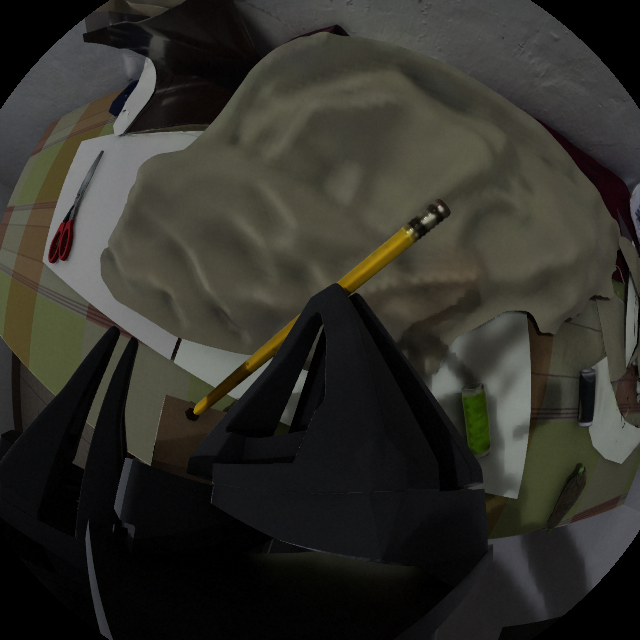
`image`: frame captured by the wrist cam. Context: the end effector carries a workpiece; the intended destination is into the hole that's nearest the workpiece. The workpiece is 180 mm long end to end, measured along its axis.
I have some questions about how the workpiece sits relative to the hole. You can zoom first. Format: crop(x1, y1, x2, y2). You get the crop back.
crop(150, 350, 250, 450)
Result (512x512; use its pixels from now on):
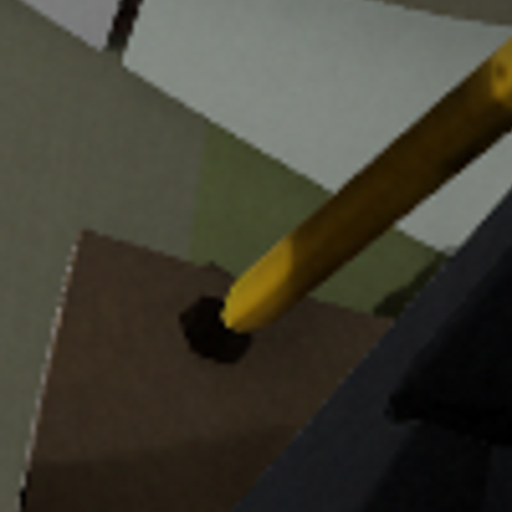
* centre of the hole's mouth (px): (217, 329)
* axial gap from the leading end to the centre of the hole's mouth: 6.9 mm
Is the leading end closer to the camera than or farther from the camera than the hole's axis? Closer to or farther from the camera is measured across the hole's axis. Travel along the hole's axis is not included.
closer
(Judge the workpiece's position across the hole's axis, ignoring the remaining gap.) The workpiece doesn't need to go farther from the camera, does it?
Yes, it does.
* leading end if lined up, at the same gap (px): (228, 302)
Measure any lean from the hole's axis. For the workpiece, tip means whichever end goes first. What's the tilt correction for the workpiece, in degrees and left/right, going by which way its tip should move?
13° right
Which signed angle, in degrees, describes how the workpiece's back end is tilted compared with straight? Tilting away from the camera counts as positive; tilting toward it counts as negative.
-5°
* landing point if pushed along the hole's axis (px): (221, 346)
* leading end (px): (232, 320)
